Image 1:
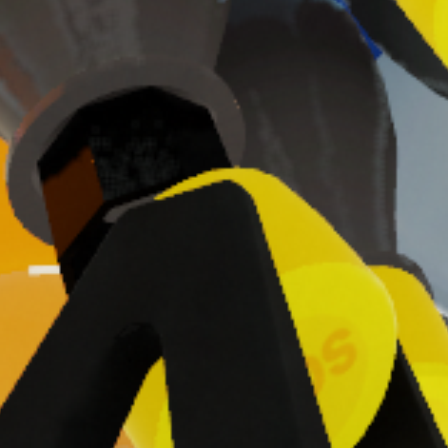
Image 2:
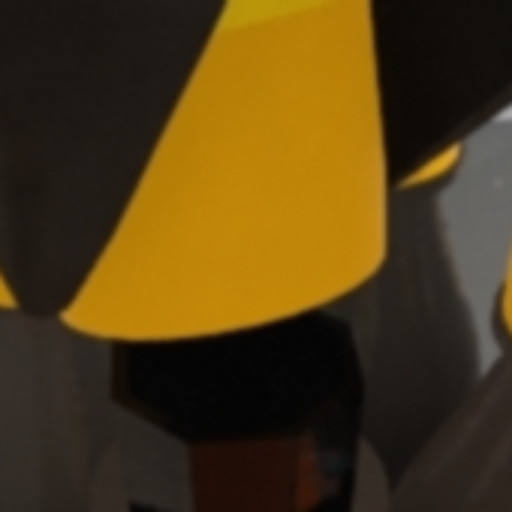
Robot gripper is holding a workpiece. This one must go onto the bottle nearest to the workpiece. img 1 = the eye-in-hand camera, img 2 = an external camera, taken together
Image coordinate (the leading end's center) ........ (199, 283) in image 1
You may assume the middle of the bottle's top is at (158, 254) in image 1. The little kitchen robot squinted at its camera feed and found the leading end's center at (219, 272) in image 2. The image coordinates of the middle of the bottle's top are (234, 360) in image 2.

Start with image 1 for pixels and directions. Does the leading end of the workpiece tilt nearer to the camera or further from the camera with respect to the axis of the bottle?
Further
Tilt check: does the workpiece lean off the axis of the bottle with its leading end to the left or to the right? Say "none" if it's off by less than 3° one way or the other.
Left
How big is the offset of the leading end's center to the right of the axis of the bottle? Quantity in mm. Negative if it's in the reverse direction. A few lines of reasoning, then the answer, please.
Leading end at (199, 283), bottle at (158, 254)
Gap along the axis ≈ 6.3 mm
Pushed straight on, it lands at (184, 239)
Its miss has a component of 30.0 px to the right
Scale that way ≈ 9.05 px/mm
Offset = 30.0 / 9.05 = 3.3 mm
Answer: 3.3
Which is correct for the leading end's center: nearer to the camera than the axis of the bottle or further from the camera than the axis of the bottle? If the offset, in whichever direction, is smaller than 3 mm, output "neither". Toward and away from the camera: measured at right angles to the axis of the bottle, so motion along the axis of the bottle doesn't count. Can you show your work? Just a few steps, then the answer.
Image 1: leading end at (199, 283), bottle at (158, 254)
Image 2: leading end at (219, 272), bottle at (234, 360)
Let g be the gap along the axis, d the offset away from image 1's camera, and s the offset to the right in image 1
s ≈ 3.3 mm
In image 1 it looks 4.4 mm out along the axis: 0.76 g + 0.65 d - 0.01 s = 4.4
In image 2 it looks -1.0 mm across the axis (right is positive): 0.99 d - 0.12 s = -1.0
Solving: g = 6.4 mm, d = -0.6 mm
Answer: neither
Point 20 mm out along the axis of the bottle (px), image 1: (205, 409)
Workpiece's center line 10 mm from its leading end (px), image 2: (195, 139)
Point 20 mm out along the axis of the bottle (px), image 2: (225, 113)
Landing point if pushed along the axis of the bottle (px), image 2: (222, 339)
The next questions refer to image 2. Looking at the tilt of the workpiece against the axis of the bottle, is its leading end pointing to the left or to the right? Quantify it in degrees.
Right, 8°
